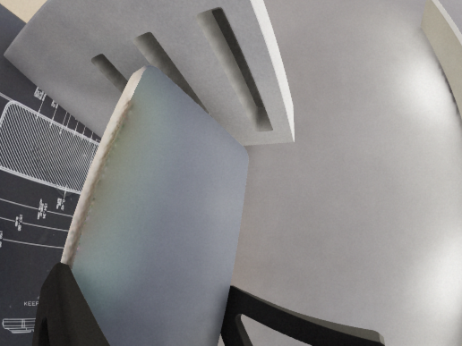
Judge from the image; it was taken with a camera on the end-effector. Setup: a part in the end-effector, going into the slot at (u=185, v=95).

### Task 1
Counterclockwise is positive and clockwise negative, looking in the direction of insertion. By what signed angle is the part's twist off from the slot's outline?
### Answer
+12.3°
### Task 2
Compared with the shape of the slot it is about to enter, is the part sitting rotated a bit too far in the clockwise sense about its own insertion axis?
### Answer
No
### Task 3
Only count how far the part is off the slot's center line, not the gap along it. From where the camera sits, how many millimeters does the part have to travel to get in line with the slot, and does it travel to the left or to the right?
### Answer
10.6 mm, to the left
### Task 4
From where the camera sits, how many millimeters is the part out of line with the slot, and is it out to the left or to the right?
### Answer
10.6 mm, to the right
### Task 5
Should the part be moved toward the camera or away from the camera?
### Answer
away from the camera
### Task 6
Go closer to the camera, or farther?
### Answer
Farther.
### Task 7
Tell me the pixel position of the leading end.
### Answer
(203, 115)
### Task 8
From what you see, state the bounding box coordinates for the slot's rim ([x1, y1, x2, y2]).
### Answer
[130, 31, 224, 136]
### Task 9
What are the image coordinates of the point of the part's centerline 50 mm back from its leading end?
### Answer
(177, 223)
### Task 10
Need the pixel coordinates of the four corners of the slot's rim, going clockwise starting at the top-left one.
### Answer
(130, 39), (150, 31), (224, 134), (208, 136)
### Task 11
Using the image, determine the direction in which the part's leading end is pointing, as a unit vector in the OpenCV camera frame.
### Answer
[0.18, -0.84, 0.51]
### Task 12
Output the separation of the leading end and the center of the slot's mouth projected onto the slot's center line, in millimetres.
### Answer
12.3 mm
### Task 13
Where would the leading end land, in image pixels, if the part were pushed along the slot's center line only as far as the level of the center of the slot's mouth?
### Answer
(207, 95)
